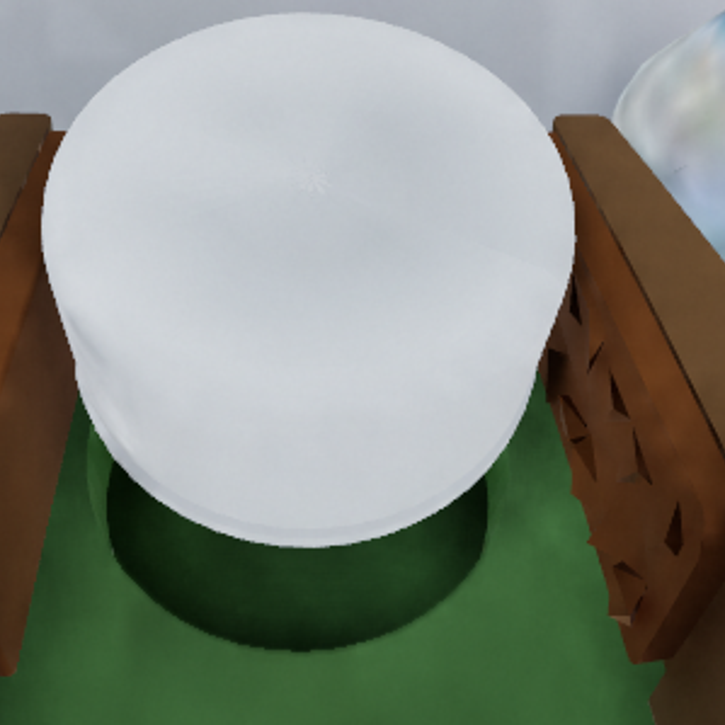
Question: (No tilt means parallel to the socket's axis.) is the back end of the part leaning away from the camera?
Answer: no
